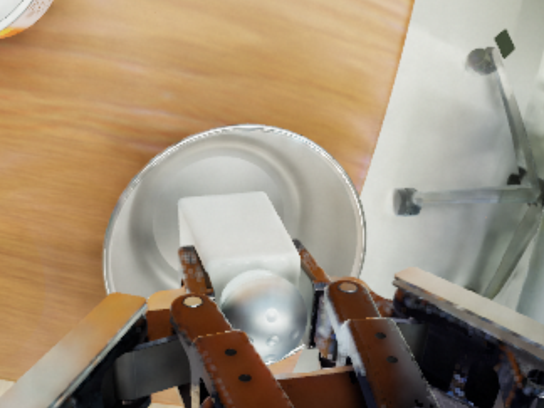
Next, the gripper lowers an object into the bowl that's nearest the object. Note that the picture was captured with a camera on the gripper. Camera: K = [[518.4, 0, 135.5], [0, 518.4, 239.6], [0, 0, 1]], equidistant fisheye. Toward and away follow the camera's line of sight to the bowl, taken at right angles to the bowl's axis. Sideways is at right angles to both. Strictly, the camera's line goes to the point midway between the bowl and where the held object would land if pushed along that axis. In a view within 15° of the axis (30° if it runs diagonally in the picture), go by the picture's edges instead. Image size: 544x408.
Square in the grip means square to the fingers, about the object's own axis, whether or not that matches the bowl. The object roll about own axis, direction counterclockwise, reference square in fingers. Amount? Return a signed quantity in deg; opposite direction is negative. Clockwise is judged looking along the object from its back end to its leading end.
1
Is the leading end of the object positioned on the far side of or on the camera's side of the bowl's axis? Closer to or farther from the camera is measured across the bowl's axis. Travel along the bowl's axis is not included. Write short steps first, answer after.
Leading end at (223, 236), bowl at (241, 262)
Gap along the axis ≈ 6.7 mm
Pushed straight in, it lands at (220, 229)
Its miss has a component of 39.3 px towards the camera
Scale that way ≈ 2.12 px/mm
Offset = 39.3 / 2.12 = 18.5 mm
Answer: Camera's side
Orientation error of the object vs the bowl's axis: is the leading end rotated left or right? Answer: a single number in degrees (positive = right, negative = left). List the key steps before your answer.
Leading end at (223, 236)
50 mm back along its center line: (250, 292)
If it were straight, that would be at (254, 296)
The difference has a component of 2.0 px left
At about 3.16 px/mm, that's 2.0 / 3.16 = 0.6 mm
Its back end leans asin(0.6 / 50) = 1° that way, so its leading end points right
Answer: 1
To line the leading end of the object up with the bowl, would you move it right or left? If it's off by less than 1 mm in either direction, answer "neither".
Right
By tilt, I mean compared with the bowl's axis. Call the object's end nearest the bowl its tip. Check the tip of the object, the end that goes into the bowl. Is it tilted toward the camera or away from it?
Away from it
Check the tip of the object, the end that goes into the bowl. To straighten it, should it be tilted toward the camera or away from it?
Toward the camera
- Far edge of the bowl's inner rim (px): (288, 354)
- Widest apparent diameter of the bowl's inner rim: 260 px
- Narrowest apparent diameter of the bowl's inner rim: 230 px
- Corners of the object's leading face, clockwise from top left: (177, 197), (265, 190), (265, 271), (182, 279)
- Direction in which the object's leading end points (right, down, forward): [-0.01, -0.36, 0.93]
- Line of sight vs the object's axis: 23 degrees
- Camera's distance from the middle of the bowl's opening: 22.4 cm
